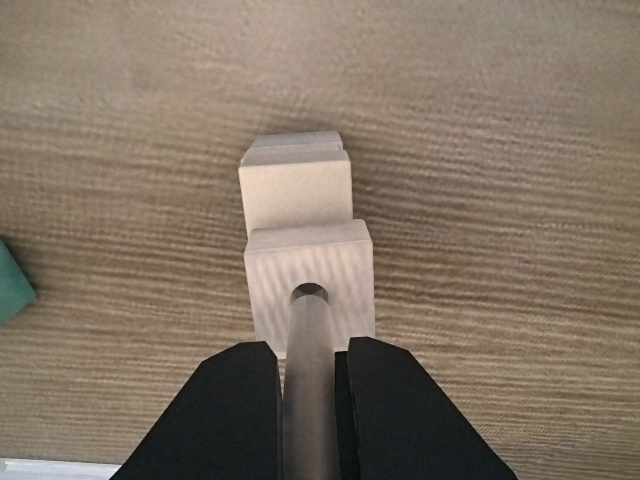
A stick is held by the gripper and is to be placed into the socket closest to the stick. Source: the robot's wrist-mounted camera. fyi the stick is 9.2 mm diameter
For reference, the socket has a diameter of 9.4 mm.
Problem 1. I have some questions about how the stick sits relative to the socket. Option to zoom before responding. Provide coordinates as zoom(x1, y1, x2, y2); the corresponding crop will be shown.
zoom(220, 190, 450, 420)
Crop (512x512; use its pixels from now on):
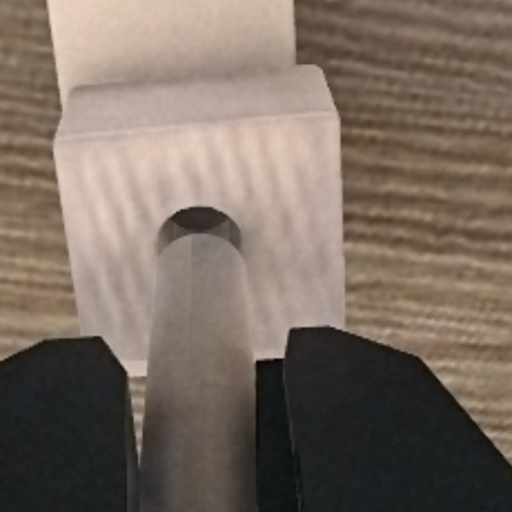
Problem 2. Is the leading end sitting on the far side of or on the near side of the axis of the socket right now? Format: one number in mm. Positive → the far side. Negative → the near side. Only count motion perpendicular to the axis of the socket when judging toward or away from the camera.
-2.4
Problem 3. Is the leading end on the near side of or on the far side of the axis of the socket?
Near side
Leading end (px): [200, 272]
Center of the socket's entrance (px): [199, 248]
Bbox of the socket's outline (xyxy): [155, 208, 243, 286]
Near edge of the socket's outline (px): [199, 208]
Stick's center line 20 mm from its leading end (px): [201, 399]
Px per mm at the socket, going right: 9.1
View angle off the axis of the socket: 29.3°
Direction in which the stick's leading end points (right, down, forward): [-0.02, -0.37, 0.93]
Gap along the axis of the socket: 9.2 mm
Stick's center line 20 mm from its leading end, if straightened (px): [200, 398]
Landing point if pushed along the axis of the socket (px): [200, 228]
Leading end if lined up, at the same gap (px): [199, 293]
